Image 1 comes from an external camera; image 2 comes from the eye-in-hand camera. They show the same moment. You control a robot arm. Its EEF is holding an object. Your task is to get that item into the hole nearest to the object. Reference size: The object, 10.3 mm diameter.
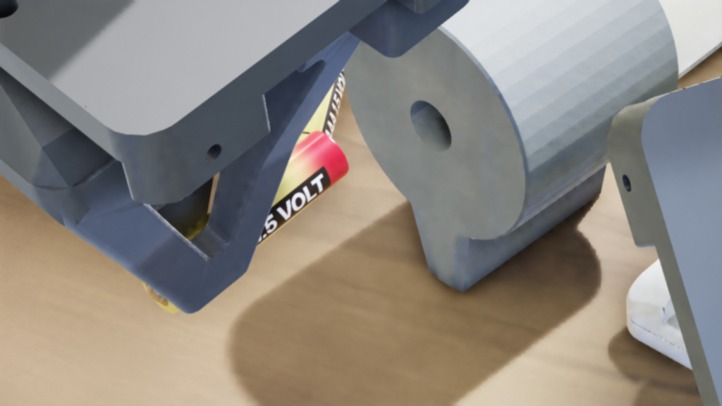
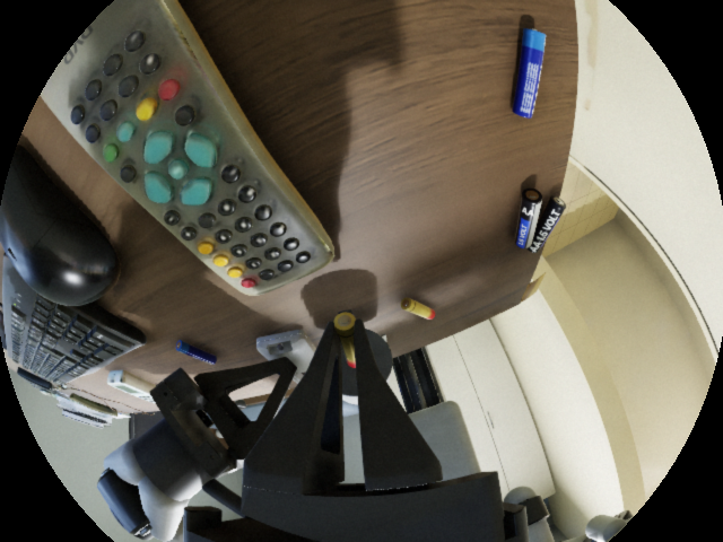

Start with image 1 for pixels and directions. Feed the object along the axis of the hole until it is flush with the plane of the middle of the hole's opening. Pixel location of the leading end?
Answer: (425,91)
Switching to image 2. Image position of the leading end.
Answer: (355,360)
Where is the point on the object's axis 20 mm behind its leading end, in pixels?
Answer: (351,345)
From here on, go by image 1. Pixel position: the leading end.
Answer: (331,151)
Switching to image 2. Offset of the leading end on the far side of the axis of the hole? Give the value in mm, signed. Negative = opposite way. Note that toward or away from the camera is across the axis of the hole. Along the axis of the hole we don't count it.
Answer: -8
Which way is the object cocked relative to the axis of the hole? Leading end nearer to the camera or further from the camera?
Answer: nearer
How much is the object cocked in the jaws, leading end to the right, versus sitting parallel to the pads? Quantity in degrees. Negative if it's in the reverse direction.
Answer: 0
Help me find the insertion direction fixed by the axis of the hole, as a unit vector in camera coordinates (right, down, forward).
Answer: [0.06, 0.61, 0.79]
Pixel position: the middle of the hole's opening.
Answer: (355,360)
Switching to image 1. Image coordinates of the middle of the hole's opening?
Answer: (430,126)
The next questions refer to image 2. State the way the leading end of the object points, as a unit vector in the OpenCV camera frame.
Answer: [0.10, 0.71, 0.70]
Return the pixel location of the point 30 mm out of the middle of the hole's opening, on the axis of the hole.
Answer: (351,345)
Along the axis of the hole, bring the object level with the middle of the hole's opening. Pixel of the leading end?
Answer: (358,371)
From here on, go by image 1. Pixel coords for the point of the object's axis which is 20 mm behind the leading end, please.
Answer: (252,214)
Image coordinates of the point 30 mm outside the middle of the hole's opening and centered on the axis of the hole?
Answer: (317,199)
